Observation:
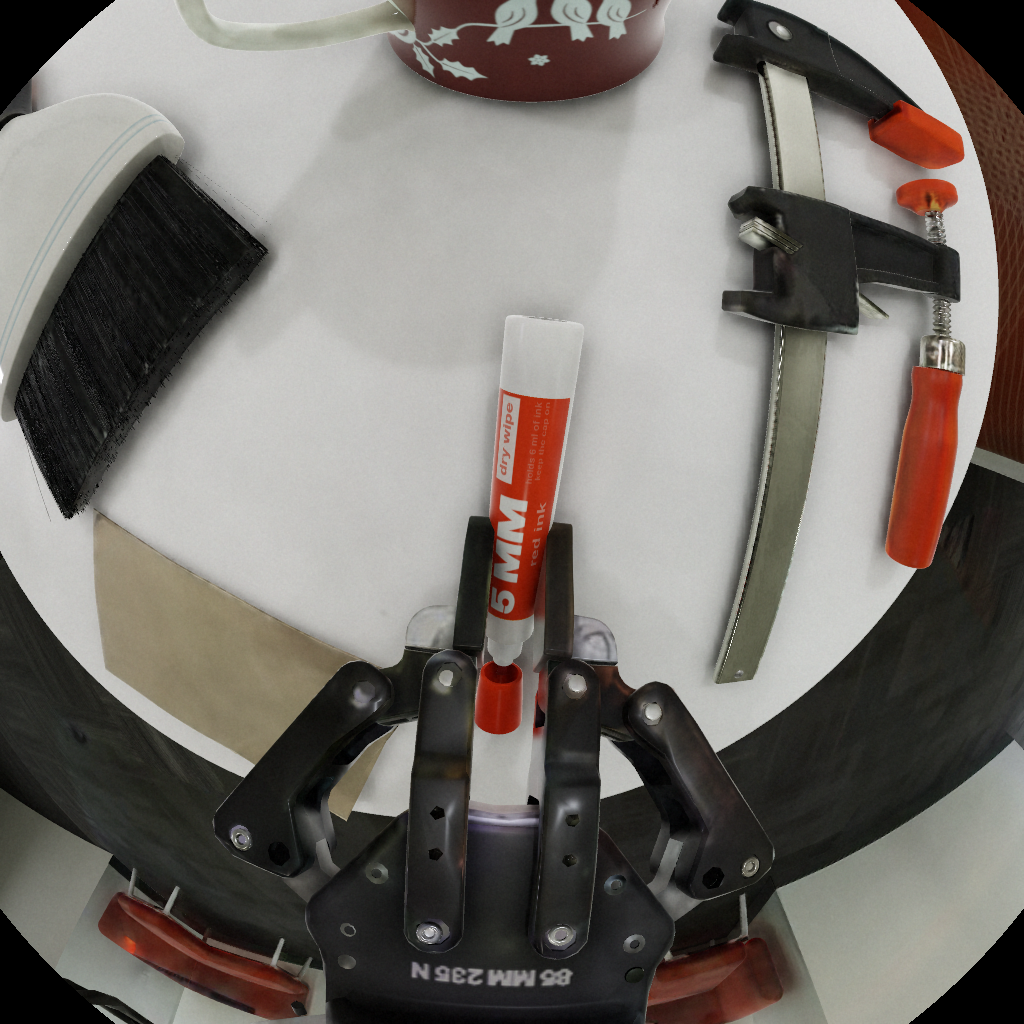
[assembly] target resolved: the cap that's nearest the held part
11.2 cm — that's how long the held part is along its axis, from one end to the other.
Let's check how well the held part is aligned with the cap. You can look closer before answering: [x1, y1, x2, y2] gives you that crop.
[440, 580, 570, 710]
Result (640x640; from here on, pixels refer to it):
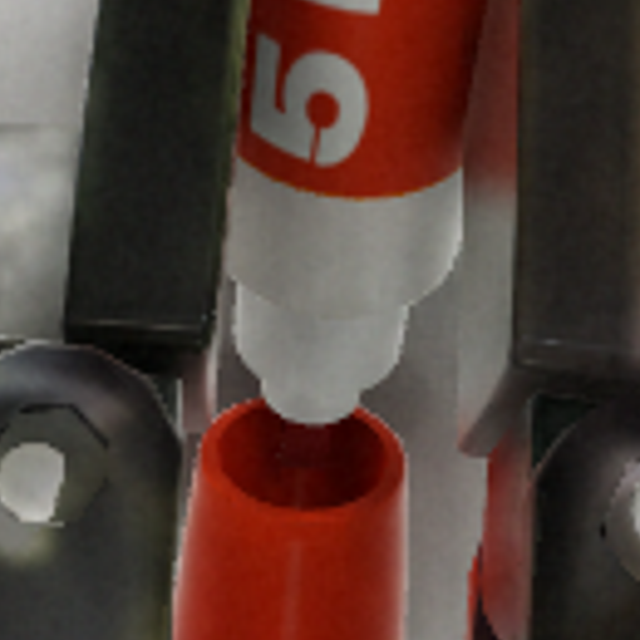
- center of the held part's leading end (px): [303, 452]
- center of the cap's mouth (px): [302, 454]
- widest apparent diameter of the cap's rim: 169 px
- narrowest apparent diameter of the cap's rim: 107 px
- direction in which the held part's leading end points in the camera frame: [-0.10, 0.88, 0.46]
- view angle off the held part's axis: 42°
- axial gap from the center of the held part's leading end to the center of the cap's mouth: 2 mm
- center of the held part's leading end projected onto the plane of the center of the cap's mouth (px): [301, 470]

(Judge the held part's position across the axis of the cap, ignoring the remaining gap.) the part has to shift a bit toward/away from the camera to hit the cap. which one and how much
away, 2 mm

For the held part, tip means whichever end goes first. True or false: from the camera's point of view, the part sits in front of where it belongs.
True

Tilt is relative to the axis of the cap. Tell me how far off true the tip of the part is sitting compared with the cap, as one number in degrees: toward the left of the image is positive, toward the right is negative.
2°

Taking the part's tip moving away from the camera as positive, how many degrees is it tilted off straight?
8°

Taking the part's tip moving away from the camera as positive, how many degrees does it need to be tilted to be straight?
-8°
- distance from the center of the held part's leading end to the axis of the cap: 2 mm
